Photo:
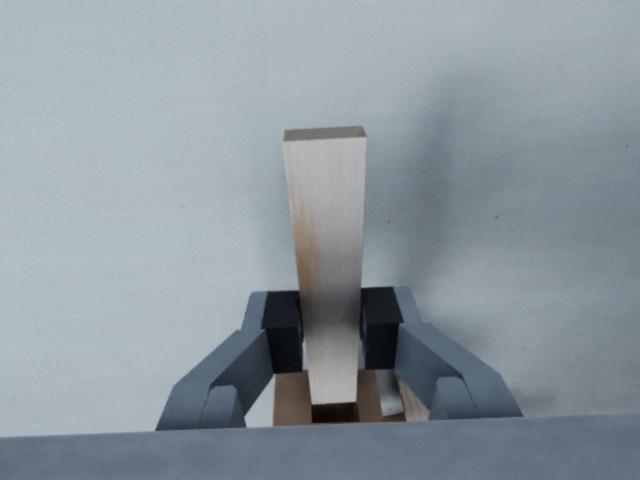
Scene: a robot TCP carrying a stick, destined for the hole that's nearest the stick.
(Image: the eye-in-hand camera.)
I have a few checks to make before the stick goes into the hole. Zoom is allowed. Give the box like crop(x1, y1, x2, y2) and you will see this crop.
crop(260, 280, 440, 460)
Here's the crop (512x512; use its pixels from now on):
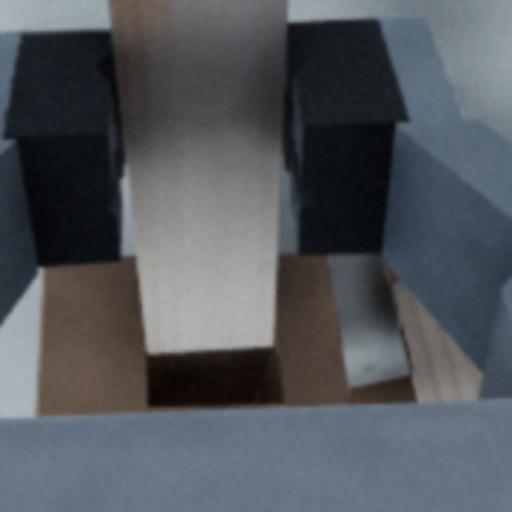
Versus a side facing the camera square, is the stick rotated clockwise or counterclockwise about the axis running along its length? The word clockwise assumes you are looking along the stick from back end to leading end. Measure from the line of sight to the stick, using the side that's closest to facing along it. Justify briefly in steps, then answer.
Across its leading end, its midline runs from (146, 329) to (270, 322)
Square to the camera, that would run from (146, 326) to (271, 324)
So it's rolled about 2° counterclockwise
Answer: Counterclockwise
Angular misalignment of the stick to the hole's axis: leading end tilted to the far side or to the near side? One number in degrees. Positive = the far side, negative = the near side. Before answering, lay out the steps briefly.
Leading end at (208, 325)
50 mm back along its center line: (202, 86)
If it were straight, that would be at (255, 146)
The difference has a component of 45.6 px to the far side
At about 8.14 px/mm, that's 45.6 / 8.14 = 5.6 mm
Its back end leans asin(5.6 / 50) = 6° that way, so its leading end points to the near side
Answer: -6
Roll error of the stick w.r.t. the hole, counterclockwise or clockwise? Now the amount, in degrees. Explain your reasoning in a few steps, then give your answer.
Across its leading end, its midline runs from (146, 329) to (270, 322)
Matched to the hole, that would run from (146, 329) to (270, 321)
So it's rolled about 0°
Answer: 0 degrees
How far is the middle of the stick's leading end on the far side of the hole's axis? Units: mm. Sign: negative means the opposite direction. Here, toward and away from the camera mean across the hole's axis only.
5.2
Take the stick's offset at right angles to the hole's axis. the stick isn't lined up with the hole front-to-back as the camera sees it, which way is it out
back, away from the camera
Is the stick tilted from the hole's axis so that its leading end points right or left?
Right
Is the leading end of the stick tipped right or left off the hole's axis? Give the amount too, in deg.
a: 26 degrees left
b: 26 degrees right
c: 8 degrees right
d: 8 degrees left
c
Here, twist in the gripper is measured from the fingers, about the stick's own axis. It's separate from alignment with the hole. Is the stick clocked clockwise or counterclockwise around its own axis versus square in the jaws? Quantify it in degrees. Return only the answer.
Counterclockwise, 1 degree
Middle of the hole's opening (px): (214, 372)
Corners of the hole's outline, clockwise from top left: (145, 342), (277, 339), (284, 403), (147, 407)
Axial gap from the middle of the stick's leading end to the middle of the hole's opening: 1.6 mm
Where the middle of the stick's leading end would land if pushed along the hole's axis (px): (207, 329)
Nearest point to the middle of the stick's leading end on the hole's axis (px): (215, 368)
